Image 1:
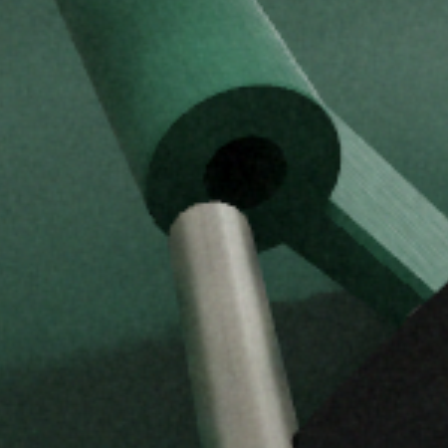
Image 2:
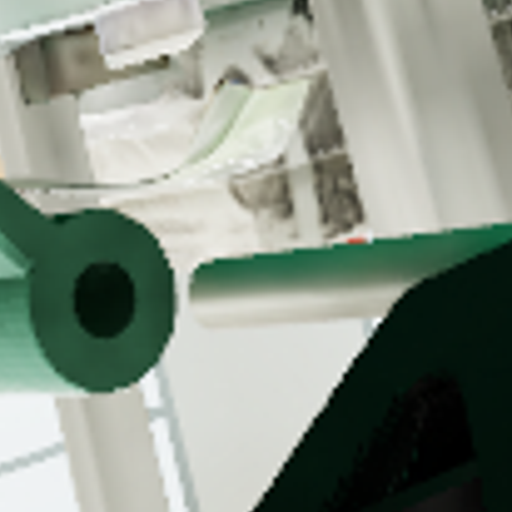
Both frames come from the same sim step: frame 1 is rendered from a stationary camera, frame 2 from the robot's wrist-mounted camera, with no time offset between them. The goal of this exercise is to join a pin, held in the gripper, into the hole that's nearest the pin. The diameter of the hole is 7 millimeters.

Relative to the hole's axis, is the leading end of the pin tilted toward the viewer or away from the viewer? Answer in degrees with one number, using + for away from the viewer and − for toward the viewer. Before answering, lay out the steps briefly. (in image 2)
Leading end at (208, 295)
20 mm back along its center line: (362, 279)
If it were straight, that would be at (335, 285)
The difference has a component of 29.1 px away from the viewer
At about 9.58 px/mm, that's 29.1 / 9.58 = 3.0 mm
Its rear end leans asin(3.0 / 20) = 9° that way, so its leading end points toward the viewer
Answer: -9
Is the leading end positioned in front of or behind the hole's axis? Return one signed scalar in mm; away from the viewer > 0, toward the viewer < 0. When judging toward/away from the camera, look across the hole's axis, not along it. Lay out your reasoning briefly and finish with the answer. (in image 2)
Image 2: leading end at (208, 295), hole at (104, 299)
Image 1: leading end at (208, 232), hole at (245, 173)
Let g be the gap along the axis, d the offset away from image 2's camera, and s the offset downward in image 2
s ≈ 0.5 mm
In image 2 it looks 9.5 mm out along the axis: 0.49 g + 0.87 d = 9.5
In image 1 it looks 2.6 mm out along the axis: 0.58 g - 0.45 d - 0.68 s = 2.6
Solving: g = 9.4 mm, d = 5.6 mm
Answer: 5.6
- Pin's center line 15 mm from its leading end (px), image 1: (233, 354)
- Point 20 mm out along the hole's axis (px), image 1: (323, 317)
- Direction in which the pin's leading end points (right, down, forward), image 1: [-0.24, -0.49, 0.84]
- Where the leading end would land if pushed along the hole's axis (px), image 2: (156, 300)
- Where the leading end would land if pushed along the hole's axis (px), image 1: (177, 168)
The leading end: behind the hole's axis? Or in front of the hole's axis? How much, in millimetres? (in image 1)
3.4 mm in front
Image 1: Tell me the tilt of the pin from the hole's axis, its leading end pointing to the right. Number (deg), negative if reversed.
8
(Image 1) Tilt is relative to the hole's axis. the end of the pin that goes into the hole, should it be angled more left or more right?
left
